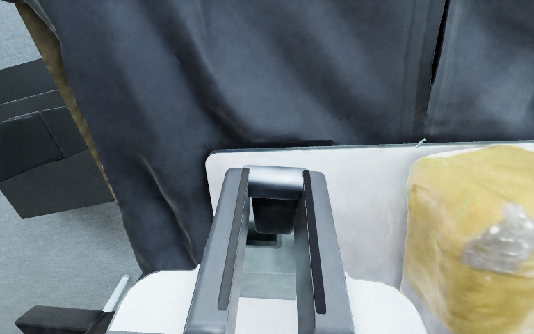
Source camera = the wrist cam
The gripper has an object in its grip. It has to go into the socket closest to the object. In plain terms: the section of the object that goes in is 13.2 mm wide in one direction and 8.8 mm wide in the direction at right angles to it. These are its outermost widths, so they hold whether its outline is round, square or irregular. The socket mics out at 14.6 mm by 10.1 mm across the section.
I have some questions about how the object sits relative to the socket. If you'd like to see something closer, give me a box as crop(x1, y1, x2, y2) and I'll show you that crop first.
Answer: crop(160, 110, 340, 290)
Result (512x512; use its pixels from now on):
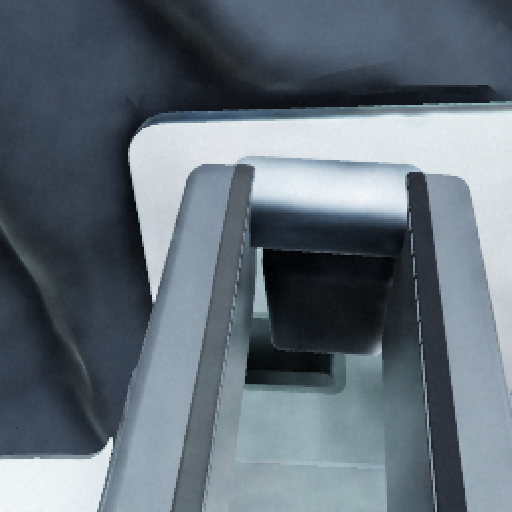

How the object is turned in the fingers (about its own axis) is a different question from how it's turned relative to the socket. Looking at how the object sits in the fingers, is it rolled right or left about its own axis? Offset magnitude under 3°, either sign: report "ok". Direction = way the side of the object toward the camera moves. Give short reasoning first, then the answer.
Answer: Across its leading end, its midline runs from [272, 321] to [381, 328]
Square in the fingers, that would run from [272, 323] to [381, 327]
So it's rolled about 1° left
So: ok

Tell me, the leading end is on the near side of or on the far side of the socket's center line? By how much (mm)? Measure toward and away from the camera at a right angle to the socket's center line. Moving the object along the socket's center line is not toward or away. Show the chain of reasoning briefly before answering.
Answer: Leading end at [327, 325], socket at [283, 351]
Gap along the axis ≈ 12.6 mm
Pushed straight in, it lands at [325, 377]
Its miss has a component of 27.0 px to the near side
Scale that way ≈ 6.75 px/mm
Offset = 27.0 / 6.75 = 4.0 mm
So: 4.0 mm to the near side

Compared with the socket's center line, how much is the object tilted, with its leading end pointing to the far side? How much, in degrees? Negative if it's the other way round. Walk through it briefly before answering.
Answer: Leading end at [327, 325]
20 mm back along its center line: [330, 218]
If it were straight, that would be at [330, 213]
The difference has a component of 4.9 px to the near side
At about 7.62 px/mm, that's 4.9 / 7.62 = 0.6 mm
Its back end leans asin(0.6 / 20) = 2° that way, so its leading end points to the far side
So: +2
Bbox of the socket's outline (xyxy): [225, 317, 336, 388]
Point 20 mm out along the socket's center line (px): [277, 261]
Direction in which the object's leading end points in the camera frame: [0.01, 0.70, 0.71]
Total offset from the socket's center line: 6.9 mm
